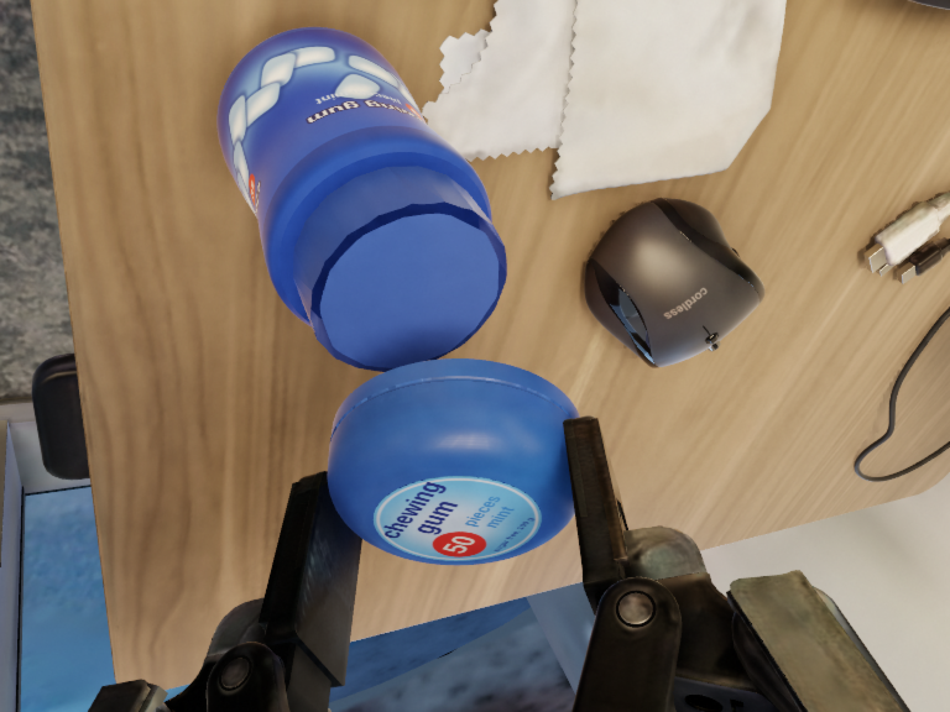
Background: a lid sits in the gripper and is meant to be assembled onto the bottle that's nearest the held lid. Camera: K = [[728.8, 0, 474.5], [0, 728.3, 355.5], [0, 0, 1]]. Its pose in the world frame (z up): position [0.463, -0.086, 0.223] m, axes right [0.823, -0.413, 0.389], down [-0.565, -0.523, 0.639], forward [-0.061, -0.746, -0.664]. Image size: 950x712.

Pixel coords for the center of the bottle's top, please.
(413, 297)
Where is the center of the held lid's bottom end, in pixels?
(458, 437)
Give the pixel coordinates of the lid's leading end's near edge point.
(415, 357)
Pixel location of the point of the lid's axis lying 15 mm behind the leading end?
(457, 496)
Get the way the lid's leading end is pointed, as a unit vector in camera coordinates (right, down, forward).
[-0.01, -0.73, 0.68]
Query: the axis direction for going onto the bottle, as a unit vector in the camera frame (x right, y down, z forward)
[-0.39, -0.64, 0.66]
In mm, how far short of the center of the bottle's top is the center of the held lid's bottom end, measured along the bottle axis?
26.8 mm
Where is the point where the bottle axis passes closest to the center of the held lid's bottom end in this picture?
(458, 375)
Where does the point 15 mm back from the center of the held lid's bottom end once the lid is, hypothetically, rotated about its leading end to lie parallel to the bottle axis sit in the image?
(485, 489)
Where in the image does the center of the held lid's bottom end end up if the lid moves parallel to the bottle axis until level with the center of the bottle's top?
(417, 359)
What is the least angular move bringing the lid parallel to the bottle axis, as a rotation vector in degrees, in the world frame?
[7, 21, 0]
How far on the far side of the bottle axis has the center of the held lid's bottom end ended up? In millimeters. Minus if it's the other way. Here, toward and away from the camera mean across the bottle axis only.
18.3
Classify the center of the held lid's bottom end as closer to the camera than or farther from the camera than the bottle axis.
Farther
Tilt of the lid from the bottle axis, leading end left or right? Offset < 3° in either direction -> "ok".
Right
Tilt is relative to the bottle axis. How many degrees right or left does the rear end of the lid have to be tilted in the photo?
22° right.
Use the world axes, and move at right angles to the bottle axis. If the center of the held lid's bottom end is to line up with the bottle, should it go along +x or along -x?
+x
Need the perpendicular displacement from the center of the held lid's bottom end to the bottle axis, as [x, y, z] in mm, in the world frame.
[9.0, 17.1, 0.0]
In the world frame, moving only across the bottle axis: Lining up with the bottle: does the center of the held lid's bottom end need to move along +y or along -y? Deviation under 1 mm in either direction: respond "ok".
+y
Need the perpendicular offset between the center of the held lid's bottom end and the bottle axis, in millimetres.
19.4
